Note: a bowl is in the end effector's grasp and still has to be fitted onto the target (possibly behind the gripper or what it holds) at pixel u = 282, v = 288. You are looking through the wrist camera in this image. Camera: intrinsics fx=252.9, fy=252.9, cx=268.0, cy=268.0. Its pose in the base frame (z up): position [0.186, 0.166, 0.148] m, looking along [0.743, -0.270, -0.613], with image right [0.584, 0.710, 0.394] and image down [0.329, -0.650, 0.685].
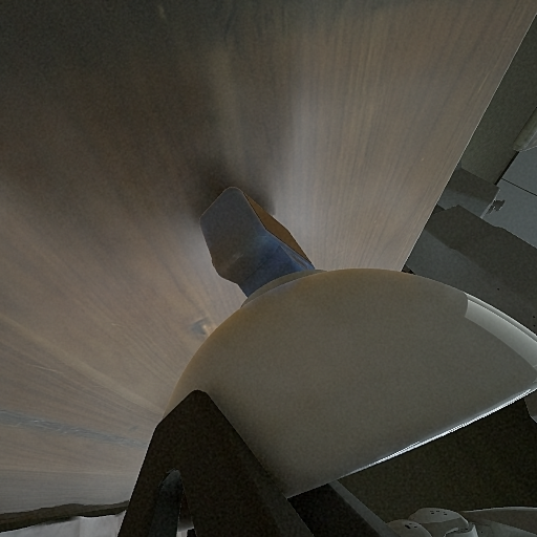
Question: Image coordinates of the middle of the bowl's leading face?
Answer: (289,301)

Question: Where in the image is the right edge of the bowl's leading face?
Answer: (337,280)

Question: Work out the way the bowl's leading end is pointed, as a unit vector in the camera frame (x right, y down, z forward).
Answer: [-0.31, -0.77, 0.55]

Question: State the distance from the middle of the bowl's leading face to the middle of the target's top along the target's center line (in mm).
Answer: 8.3

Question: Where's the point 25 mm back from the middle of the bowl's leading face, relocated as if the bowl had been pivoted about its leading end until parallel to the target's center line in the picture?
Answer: (312,342)

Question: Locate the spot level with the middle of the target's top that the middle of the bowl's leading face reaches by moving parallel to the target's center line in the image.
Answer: (282,290)

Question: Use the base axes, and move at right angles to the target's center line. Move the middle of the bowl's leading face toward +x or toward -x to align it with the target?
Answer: -x

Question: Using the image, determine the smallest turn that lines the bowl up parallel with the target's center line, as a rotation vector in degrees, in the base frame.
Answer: [-8, -1, 0]

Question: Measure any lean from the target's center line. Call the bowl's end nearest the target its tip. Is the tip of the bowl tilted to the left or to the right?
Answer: The tip is tilted to the right.

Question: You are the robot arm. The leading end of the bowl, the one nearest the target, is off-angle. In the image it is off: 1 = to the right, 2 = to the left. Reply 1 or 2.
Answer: 1

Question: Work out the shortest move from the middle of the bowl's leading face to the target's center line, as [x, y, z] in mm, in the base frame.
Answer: [-1.5, 1.1, 0.0]

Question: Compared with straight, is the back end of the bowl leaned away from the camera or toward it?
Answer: Away from the camera

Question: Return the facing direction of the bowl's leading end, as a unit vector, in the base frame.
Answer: [-0.02, 0.13, -0.99]
